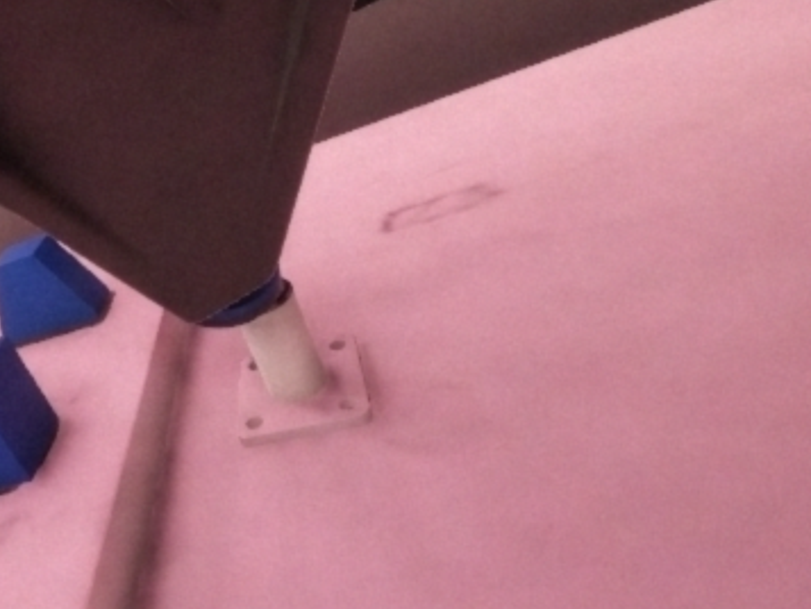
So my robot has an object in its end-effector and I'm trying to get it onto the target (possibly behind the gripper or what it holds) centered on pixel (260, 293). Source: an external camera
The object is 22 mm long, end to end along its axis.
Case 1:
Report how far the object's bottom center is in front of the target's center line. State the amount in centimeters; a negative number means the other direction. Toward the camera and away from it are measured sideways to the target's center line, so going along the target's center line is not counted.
-0.07
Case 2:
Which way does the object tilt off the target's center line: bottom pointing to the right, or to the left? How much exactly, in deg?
left, 8°
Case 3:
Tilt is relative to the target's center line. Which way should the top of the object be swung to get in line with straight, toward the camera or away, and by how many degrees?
Away from the camera, 17°
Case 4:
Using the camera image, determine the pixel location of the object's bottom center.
(226, 289)
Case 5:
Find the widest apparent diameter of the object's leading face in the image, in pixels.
110 px
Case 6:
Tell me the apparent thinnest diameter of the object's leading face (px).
77 px
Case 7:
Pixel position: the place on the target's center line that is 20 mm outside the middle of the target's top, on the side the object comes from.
(202, 157)
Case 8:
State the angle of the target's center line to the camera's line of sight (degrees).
61°
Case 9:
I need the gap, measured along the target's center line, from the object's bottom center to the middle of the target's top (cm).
0.22 cm
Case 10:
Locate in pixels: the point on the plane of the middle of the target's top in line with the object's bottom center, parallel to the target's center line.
(232, 302)
